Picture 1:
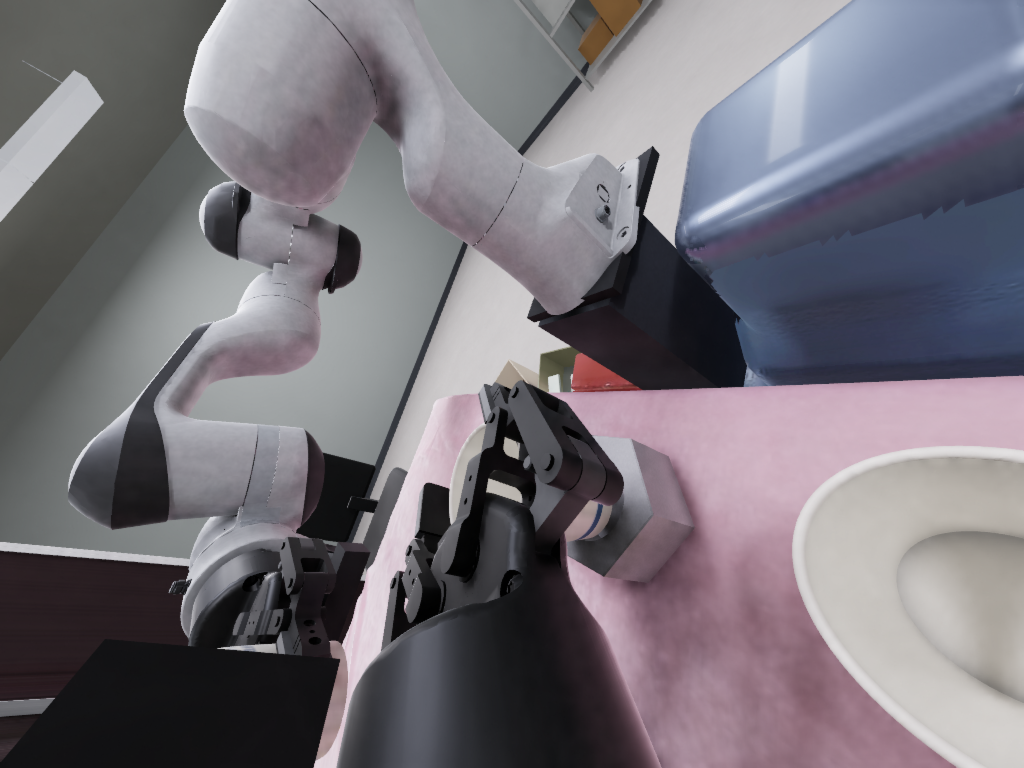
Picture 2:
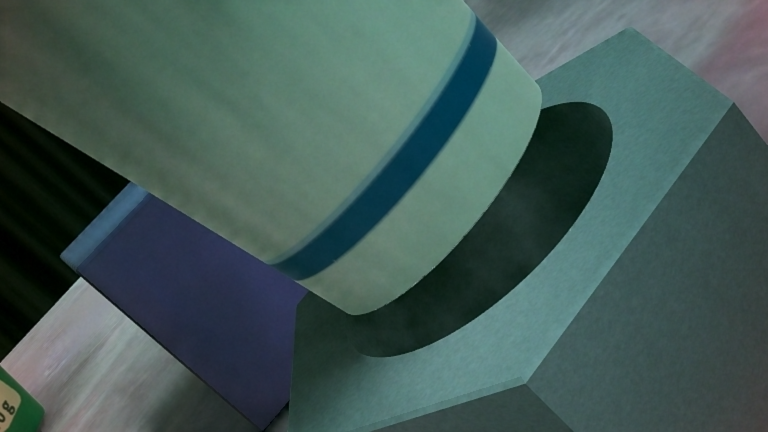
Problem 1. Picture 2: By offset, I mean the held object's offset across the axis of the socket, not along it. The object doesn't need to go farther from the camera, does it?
No, it doesn't.
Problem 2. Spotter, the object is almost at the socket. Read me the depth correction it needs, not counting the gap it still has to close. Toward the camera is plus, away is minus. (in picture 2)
+3 mm
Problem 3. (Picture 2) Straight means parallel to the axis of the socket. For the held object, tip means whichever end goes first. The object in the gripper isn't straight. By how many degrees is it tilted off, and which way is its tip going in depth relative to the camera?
4°, tip toward the camera
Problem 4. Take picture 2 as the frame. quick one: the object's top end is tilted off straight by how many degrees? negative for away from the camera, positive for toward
-4°
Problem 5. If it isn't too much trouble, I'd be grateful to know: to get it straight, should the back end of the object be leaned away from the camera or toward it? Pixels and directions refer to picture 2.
Toward
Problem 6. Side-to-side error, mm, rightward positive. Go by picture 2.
-1 mm
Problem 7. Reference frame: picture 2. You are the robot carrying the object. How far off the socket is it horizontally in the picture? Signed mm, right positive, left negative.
-1 mm
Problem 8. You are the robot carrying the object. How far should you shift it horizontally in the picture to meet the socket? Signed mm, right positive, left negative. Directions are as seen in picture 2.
+1 mm
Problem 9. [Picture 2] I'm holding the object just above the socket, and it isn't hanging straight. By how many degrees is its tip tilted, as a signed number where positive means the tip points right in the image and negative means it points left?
6°
